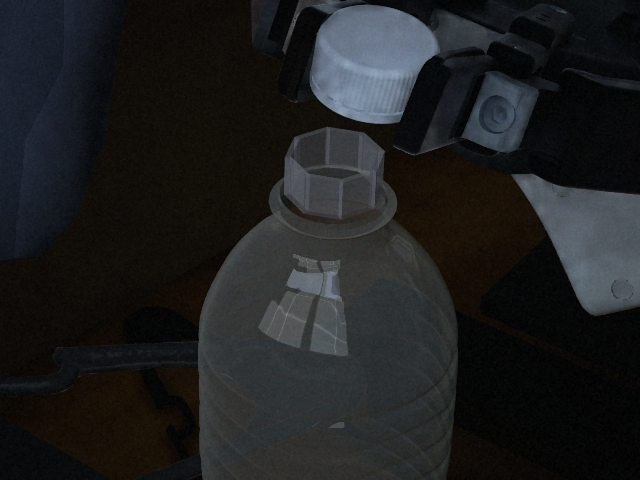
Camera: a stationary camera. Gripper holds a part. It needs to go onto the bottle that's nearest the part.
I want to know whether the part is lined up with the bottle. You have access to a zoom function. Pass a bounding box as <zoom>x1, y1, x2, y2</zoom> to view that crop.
<zoom>250, 0, 510, 260</zoom>
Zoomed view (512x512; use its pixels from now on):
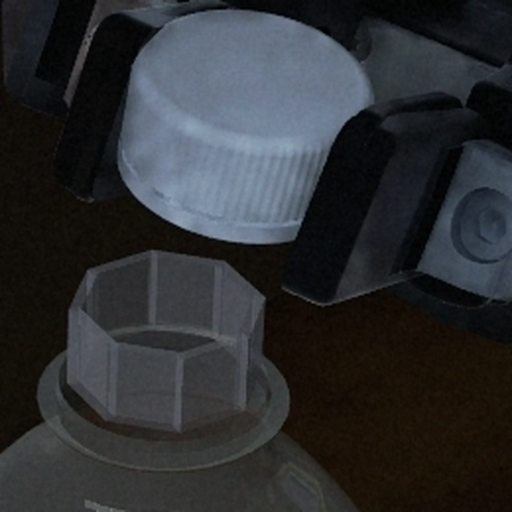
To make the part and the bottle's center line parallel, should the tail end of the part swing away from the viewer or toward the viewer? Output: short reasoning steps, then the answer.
If it were straight, the part would be seen about 58° from end-on
It's seen about 55° from end-on
Its tail end leans 58 - 55 = 3° toward the viewer, so its bottom points away from the viewer
Answer: away
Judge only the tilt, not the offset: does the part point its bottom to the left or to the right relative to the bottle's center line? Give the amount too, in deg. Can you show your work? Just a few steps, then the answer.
Bottom at (236, 171)
10 mm back along its center line: (249, 102)
If it were straight, that would be at (240, 98)
The difference has a component of 9.7 px to the right
At about 8.59 px/mm, that's 9.7 / 8.59 = 1.1 mm
Its tail end leans asin(1.1 / 10) = 6° that way, so its bottom points to the left
Answer: left, 6°
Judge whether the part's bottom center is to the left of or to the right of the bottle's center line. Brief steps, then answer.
Bottom at (236, 171), bottle at (167, 303)
Gap along the axis ≈ 12.3 mm
Pushed straight on, it lands at (232, 259)
Its miss has a component of 63.1 px to the right
Scale that way ≈ 8.42 px/mm
Offset = 63.1 / 8.42 = 7.5 mm
Answer: right
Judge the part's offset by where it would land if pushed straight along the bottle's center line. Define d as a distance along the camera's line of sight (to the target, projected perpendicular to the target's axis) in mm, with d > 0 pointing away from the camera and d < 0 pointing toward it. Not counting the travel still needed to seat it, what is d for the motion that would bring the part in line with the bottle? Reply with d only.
-10.2
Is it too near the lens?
No
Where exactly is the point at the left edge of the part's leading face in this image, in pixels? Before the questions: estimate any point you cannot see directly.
(116, 154)
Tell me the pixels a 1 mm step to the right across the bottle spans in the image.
8.5
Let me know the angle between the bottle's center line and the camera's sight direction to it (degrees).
57°
